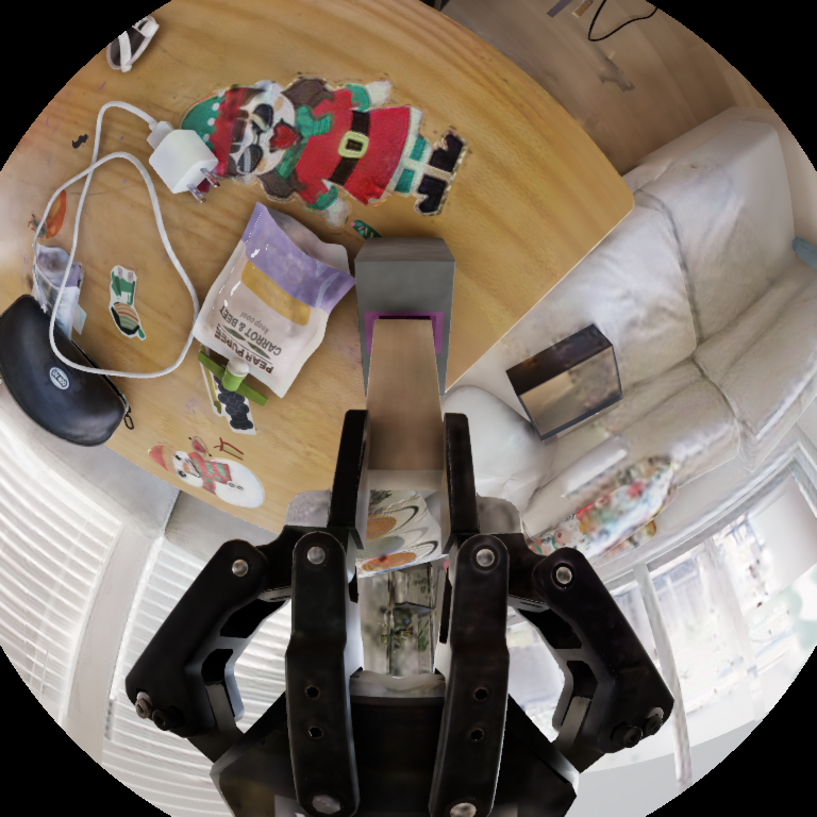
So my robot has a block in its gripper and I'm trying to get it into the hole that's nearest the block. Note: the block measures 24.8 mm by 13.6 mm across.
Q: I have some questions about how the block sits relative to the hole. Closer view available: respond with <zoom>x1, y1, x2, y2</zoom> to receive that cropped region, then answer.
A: <zoom>300, 260, 570, 530</zoom>
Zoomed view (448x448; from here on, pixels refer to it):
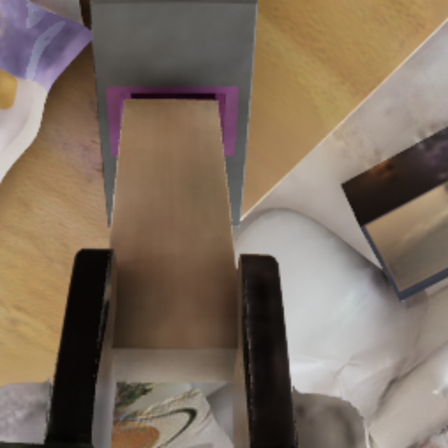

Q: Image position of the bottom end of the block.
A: (170, 119)

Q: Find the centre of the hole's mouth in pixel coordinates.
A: (172, 121)

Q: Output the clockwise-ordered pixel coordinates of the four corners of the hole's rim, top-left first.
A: (118, 93), (226, 93), (223, 149), (122, 149)

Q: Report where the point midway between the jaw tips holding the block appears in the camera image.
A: (174, 282)

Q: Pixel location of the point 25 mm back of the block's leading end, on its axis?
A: (170, 180)

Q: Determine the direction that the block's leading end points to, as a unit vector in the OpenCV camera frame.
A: [-0.01, -0.76, 0.65]

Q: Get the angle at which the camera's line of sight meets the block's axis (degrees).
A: 35.8

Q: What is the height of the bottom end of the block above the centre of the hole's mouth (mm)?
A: 2.5

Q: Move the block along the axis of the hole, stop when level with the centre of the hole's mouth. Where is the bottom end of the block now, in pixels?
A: (170, 115)

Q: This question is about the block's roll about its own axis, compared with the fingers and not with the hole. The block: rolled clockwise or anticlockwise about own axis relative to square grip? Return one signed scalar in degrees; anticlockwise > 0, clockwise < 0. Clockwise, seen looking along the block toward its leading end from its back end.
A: -0.8

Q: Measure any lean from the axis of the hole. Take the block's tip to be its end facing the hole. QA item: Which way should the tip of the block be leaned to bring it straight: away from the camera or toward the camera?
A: The tip should be leaned 8.9° away from the camera.

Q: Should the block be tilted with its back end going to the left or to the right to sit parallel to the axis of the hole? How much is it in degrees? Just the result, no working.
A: 0.8 degrees left

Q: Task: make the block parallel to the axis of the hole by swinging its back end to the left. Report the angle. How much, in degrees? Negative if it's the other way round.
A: +0.8

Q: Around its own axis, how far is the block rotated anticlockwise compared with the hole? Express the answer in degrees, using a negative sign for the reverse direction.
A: -1.6

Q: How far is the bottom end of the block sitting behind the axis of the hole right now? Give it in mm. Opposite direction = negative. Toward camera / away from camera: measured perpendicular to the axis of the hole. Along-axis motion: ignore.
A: -2.1
